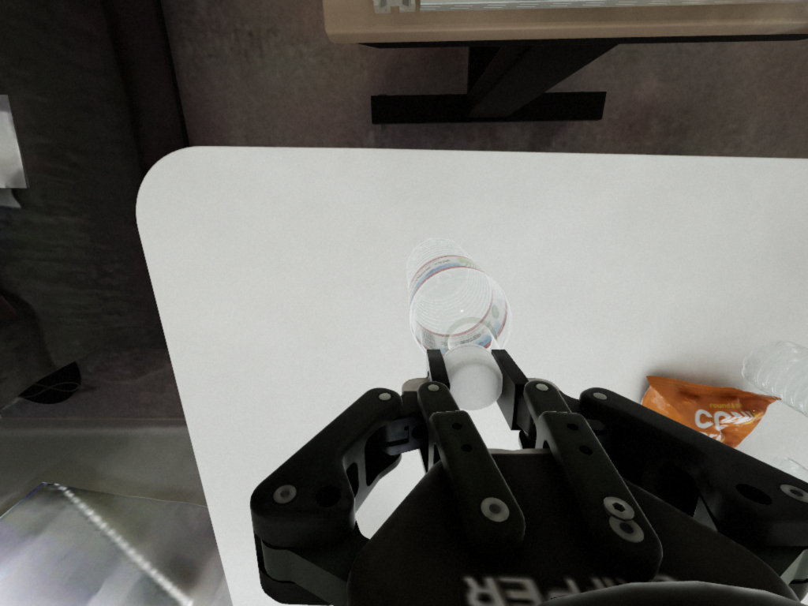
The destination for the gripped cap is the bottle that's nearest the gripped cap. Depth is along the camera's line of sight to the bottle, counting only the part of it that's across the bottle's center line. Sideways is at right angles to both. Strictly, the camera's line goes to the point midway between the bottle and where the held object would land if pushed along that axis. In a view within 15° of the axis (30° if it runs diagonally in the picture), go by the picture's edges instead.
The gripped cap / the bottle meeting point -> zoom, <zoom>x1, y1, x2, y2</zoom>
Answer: <zoom>390, 290, 520, 420</zoom>
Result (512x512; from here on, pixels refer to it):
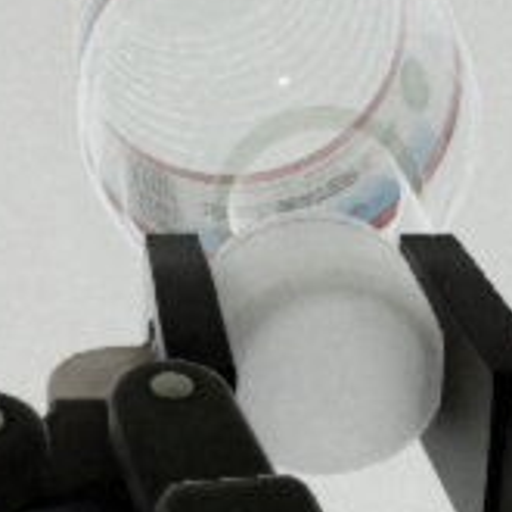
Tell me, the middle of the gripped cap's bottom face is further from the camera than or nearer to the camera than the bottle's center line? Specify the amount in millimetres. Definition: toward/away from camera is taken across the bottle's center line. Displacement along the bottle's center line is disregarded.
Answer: Further, 2.6 mm
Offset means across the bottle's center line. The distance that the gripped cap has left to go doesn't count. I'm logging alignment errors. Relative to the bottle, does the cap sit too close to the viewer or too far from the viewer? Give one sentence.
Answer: It sits too far from the viewer.
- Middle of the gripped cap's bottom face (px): (303, 314)
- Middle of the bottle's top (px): (318, 210)
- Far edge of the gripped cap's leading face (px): (341, 407)
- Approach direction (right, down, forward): [-0.01, -0.33, 0.94]
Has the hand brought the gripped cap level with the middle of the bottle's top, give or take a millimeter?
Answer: No
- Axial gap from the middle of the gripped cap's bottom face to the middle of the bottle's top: 18.6 mm
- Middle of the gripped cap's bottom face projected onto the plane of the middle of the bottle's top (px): (278, 243)
